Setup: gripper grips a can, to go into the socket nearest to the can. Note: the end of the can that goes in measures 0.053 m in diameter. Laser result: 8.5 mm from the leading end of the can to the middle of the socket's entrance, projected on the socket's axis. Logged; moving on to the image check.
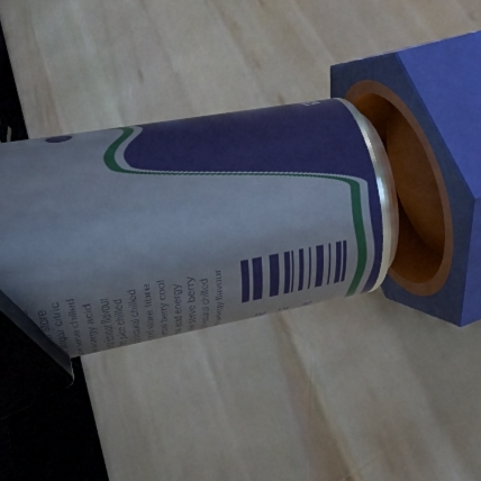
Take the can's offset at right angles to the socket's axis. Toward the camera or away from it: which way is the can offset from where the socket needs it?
Toward
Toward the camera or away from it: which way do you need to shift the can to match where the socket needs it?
Away
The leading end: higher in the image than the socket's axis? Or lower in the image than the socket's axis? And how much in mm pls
higher, 1 mm
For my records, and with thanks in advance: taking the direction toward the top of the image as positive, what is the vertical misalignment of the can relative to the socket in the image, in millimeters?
+1 mm
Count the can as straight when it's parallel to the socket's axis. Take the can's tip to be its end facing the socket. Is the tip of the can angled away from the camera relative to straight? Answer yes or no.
no
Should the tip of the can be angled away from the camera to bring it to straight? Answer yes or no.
yes
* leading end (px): [366, 192]
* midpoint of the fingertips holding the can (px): [25, 303]
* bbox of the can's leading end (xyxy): [337, 109, 400, 274]
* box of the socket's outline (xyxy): [343, 93, 444, 282]
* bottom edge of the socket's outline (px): [420, 283]
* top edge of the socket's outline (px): [359, 95]
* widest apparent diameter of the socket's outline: 198 px
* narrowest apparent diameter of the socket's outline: 84 px
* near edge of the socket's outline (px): [434, 175]
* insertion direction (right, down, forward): [0.88, -0.28, 0.39]
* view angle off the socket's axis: 65°
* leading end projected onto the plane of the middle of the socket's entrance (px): [393, 183]
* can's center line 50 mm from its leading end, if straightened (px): [191, 249]
